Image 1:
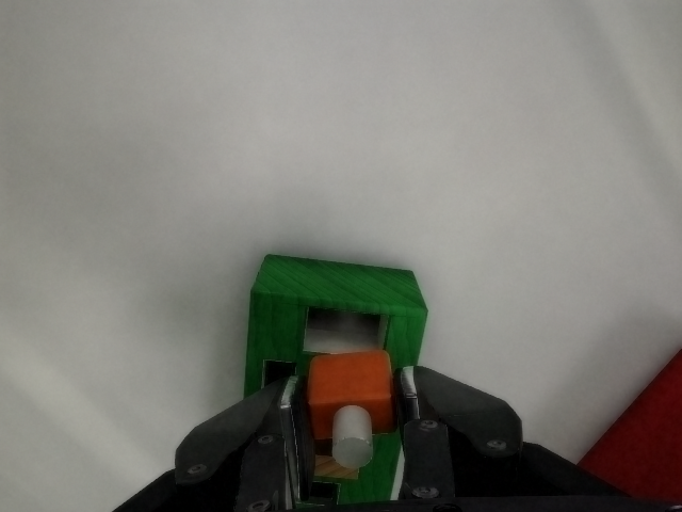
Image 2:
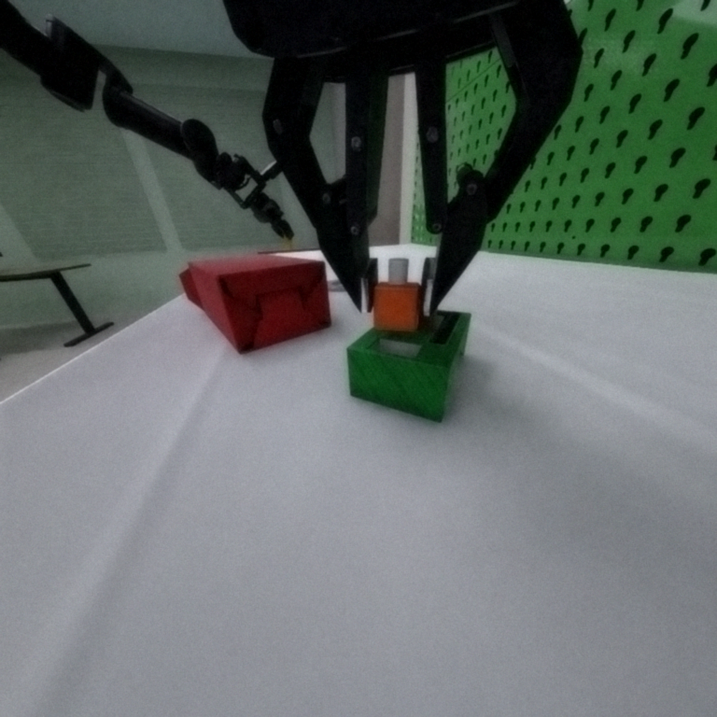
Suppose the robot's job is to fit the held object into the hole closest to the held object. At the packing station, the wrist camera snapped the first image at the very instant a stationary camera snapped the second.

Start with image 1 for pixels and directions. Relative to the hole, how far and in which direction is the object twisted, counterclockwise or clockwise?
It's twisted 14° counterclockwise.

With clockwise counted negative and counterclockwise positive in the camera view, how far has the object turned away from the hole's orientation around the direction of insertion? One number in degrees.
+14°

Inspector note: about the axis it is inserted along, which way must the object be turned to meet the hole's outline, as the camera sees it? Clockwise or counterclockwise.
clockwise

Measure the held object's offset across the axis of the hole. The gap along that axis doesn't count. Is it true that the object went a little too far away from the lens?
Yes

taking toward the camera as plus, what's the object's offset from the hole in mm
-7.3 mm

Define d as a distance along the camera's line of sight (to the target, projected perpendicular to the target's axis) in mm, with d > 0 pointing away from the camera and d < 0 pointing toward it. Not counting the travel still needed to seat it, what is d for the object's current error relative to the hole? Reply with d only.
7.3

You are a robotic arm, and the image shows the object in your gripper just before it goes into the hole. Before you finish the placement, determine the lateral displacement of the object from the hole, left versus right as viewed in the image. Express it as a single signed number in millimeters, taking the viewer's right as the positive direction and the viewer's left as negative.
+1.6 mm

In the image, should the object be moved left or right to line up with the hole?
Left
